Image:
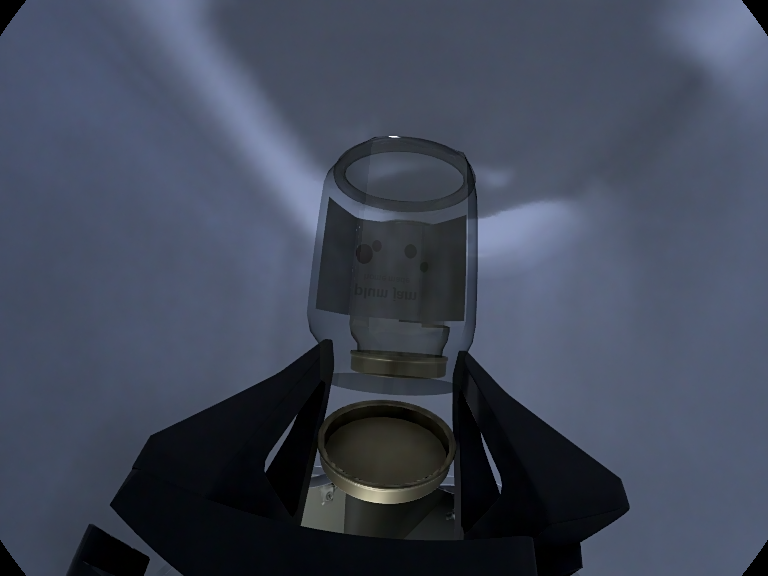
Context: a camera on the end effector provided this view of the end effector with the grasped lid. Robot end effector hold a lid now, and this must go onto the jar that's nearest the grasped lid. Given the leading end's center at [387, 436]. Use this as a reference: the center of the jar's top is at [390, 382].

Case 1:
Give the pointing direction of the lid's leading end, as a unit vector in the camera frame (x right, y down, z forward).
[0.06, -0.97, -0.22]
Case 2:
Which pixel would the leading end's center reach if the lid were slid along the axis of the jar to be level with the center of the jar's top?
[392, 376]
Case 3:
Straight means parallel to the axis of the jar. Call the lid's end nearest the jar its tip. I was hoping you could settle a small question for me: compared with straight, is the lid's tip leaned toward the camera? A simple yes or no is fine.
Yes
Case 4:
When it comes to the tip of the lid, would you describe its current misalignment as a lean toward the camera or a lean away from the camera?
Toward
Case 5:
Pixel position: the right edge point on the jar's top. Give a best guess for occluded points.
[460, 385]
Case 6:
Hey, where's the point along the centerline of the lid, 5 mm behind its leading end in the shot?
[386, 446]
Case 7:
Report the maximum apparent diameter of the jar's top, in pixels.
142
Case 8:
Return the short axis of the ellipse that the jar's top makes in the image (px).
20
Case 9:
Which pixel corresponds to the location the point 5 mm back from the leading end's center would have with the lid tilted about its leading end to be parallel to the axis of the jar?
[386, 449]
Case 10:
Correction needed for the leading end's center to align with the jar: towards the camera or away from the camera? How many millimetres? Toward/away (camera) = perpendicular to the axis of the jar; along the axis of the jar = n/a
14.0 mm towards
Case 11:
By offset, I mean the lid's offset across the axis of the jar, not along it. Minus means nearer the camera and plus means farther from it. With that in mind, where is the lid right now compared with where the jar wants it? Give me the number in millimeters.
+14.0 mm
